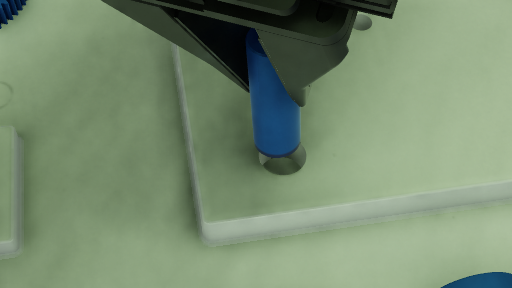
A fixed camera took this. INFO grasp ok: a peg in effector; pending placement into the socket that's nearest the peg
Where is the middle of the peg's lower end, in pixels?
(277, 140)
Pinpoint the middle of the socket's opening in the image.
(282, 155)
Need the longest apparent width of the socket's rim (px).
47 px
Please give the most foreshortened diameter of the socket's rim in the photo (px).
39 px
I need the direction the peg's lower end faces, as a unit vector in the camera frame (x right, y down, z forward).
[0.06, 0.62, 0.78]
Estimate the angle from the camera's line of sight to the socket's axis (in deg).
34.7°
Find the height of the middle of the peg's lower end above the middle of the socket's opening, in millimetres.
11.5 mm
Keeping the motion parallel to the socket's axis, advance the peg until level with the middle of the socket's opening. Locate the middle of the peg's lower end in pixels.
(276, 159)
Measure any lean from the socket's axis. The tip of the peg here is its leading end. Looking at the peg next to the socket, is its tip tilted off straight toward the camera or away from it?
Its tip is tilted off toward the camera.
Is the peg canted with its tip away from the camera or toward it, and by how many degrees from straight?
Tip toward the camera, 2.5°
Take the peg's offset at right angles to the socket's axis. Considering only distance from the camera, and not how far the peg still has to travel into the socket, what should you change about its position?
Move it farther from the camera
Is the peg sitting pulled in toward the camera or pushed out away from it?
Pulled in toward the camera, 2.0 mm.
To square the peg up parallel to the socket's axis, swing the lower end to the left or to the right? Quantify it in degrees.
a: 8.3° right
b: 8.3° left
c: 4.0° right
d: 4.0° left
d
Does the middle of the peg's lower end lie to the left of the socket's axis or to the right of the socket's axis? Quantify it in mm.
left, 2.2 mm
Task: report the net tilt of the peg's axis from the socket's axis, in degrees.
4.7°
